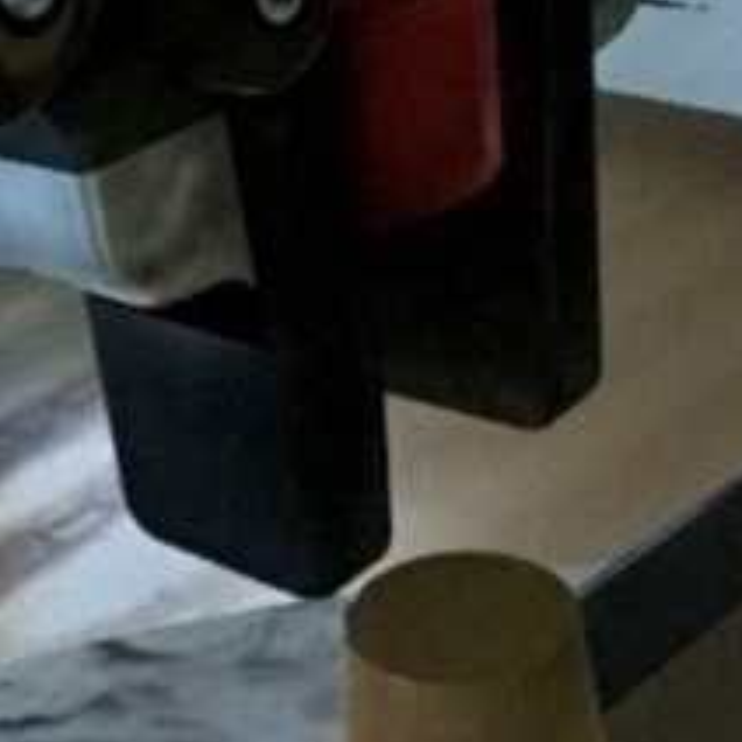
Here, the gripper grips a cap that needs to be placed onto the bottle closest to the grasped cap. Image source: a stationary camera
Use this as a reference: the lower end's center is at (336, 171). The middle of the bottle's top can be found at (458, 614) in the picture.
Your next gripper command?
Move the cap 5.6 mm right and 7.8 mm toward the camera. Then slide it straight on.
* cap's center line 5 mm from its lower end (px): (328, 105)
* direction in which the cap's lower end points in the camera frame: [0.17, 0.85, 0.50]
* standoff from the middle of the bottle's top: 34.4 mm
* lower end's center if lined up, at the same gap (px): (420, 201)
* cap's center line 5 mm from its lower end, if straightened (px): (328, 105)
